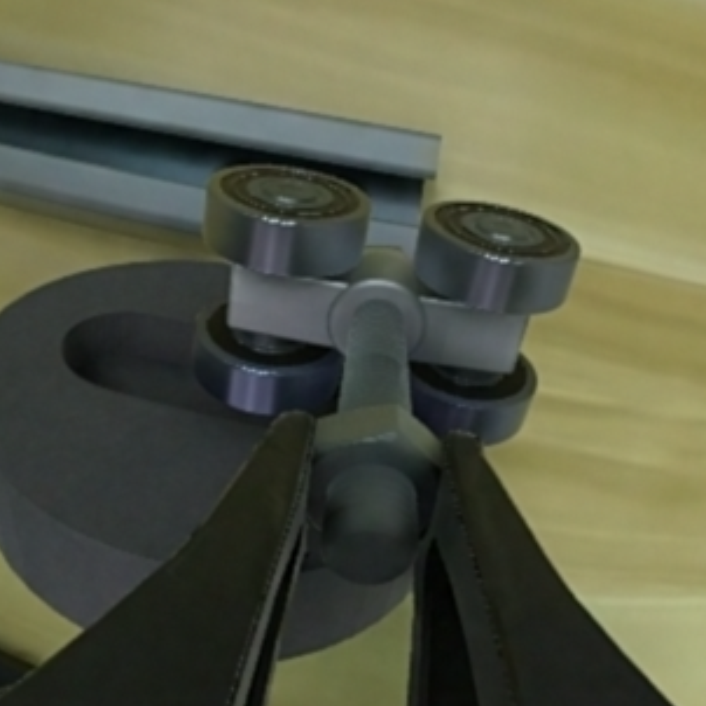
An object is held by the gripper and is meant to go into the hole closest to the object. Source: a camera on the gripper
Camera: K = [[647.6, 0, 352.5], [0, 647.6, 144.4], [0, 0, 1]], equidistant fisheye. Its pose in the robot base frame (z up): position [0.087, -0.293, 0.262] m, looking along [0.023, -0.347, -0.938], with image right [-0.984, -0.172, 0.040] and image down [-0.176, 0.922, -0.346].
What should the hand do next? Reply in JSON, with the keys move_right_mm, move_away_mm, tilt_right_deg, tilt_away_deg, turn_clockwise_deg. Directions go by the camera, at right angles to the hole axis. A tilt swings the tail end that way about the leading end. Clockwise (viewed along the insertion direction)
{"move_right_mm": -34.0, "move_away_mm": 4.2, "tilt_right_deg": 0, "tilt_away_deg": 0, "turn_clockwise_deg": 0}
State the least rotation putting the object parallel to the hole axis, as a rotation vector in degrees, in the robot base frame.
[0, 0, 0]
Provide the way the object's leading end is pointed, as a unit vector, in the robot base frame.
[0.00, 0.83, -0.56]
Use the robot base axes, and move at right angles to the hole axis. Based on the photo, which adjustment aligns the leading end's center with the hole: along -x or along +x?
+x
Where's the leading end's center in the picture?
[360, 389]
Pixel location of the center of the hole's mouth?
[220, 369]
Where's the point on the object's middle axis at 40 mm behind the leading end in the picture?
[392, 237]
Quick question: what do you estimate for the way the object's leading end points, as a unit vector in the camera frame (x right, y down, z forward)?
[-0.17, 0.96, 0.24]
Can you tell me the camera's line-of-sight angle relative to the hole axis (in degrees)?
55°
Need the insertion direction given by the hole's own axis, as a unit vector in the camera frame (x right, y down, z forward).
[-0.17, 0.96, 0.24]
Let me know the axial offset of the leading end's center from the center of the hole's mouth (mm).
4 mm
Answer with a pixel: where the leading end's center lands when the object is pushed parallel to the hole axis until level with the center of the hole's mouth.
[357, 401]
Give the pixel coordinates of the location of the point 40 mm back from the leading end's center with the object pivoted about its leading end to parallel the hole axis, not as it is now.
[392, 237]
